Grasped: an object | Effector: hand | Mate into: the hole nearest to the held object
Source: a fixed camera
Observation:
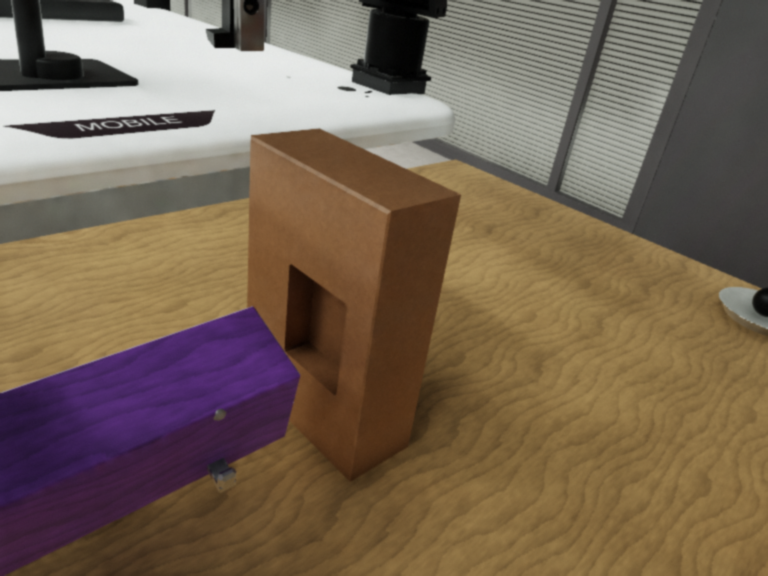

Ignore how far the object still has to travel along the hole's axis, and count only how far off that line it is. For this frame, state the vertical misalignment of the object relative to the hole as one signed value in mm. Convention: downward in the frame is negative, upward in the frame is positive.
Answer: -7.7 mm

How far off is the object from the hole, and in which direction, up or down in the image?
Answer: 7.7 mm down

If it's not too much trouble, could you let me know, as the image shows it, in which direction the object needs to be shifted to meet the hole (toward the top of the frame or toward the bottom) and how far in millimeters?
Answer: Toward the top of the frame, 7.7 mm

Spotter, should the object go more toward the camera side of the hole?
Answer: No

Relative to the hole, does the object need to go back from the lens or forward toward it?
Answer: Back from the lens, 1.0 mm.

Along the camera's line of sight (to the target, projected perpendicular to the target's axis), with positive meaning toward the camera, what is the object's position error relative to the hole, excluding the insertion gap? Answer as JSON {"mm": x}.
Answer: {"mm": 1.0}

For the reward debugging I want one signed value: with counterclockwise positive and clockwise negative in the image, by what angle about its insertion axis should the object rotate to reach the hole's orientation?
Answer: 16°

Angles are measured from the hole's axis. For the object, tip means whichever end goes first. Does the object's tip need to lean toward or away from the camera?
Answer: It needs to lean away from the camera.

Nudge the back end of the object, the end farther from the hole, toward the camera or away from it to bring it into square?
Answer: Toward the camera

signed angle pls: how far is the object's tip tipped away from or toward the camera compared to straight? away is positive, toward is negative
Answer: -6°
